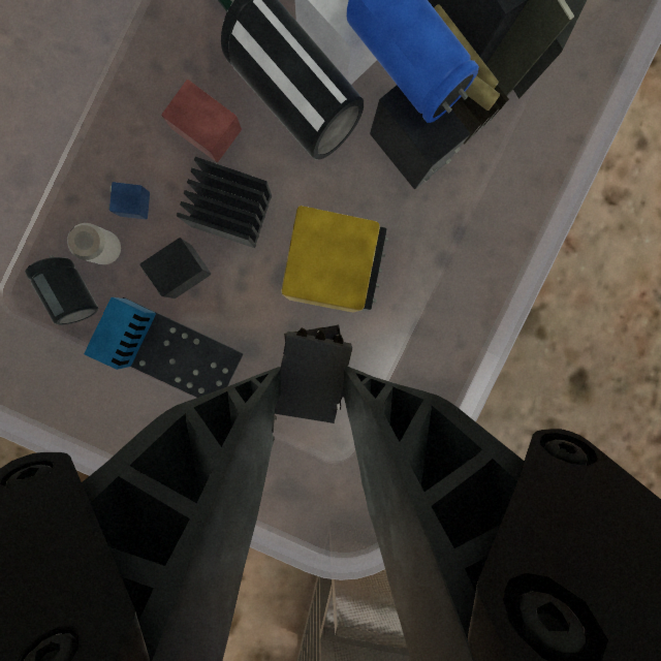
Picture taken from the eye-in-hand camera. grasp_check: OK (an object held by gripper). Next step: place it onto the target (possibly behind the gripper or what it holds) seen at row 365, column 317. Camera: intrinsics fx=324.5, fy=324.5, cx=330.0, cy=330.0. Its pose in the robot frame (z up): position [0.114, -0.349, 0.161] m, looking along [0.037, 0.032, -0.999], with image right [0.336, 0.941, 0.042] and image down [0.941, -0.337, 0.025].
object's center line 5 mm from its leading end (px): (311, 382)
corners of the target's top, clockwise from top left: (283, 333), (339, 324), (350, 396), (294, 405)
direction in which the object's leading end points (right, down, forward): [-0.05, -0.28, 0.96]
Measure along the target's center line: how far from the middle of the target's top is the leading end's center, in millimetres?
Can't tell exactly when looking along the axis: roughly 8 to 20 mm. A side view would help.
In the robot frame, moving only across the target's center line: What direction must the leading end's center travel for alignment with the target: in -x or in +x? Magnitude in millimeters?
-x, 0.8 mm
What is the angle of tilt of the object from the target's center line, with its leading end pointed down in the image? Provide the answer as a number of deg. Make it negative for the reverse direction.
-15
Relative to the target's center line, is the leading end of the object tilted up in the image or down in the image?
up
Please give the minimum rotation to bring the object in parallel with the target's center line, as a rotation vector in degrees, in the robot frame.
[-4, -14, 0]
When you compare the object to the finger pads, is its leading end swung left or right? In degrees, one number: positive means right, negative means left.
0
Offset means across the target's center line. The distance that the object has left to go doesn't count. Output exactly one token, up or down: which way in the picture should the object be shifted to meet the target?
up
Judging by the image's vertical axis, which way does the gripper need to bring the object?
Up
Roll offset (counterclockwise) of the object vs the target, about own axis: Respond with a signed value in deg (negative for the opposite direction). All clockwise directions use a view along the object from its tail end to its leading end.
-20
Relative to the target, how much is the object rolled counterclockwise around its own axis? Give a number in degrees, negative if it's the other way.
-20
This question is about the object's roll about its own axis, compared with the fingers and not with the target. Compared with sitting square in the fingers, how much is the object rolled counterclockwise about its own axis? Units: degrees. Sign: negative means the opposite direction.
-12
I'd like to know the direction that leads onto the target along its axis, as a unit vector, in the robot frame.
[0.00, 0.00, -1.00]
